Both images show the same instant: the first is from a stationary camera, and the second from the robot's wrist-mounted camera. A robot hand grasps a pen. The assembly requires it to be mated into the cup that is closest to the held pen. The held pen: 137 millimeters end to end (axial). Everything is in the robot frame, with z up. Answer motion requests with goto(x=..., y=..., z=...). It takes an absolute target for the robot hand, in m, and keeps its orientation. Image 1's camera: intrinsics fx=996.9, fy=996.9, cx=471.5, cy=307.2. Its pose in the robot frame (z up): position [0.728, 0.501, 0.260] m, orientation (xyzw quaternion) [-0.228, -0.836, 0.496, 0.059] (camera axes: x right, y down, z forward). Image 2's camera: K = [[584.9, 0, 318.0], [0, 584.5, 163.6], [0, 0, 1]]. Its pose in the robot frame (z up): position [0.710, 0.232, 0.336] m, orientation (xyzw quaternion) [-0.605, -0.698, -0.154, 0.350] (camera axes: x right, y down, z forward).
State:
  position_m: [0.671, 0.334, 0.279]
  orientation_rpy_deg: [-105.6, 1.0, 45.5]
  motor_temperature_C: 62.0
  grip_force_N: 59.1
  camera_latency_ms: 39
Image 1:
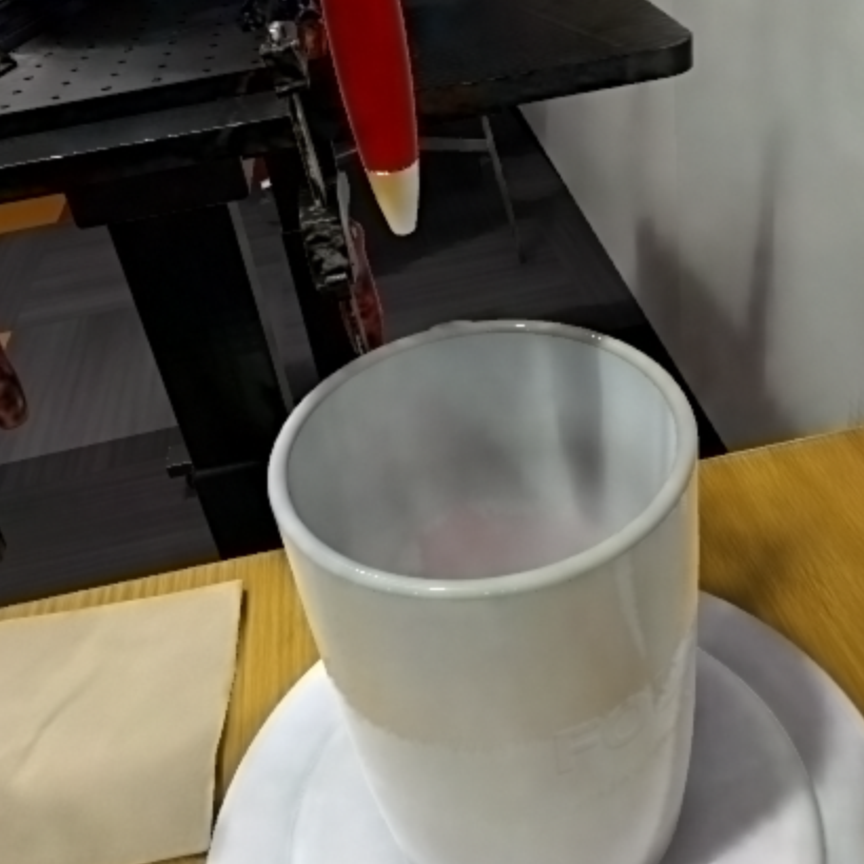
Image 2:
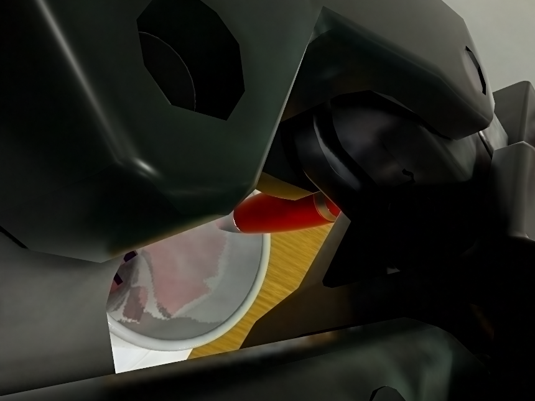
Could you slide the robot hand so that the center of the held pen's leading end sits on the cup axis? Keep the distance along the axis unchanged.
goto(x=0.666, y=0.345, z=0.279)
